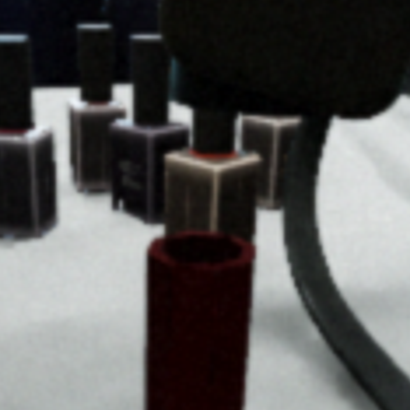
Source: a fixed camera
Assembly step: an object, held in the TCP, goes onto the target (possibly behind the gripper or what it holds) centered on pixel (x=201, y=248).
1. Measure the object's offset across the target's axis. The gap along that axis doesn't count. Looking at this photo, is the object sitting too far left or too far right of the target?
It's sitting too far right.
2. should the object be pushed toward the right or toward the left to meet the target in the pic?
toward the left
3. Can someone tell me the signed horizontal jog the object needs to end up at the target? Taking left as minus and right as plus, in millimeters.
-4.2 mm
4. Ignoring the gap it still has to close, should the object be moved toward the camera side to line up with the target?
Yes
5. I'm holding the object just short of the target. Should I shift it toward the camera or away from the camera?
I should shift it toward the camera.
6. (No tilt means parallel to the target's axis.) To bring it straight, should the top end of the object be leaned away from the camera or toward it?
Lean it 3 degrees toward the camera.
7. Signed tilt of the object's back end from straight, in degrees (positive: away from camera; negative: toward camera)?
+3°
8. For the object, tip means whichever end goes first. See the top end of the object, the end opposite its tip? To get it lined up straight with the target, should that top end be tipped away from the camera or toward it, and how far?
Toward the camera, 3 degrees.
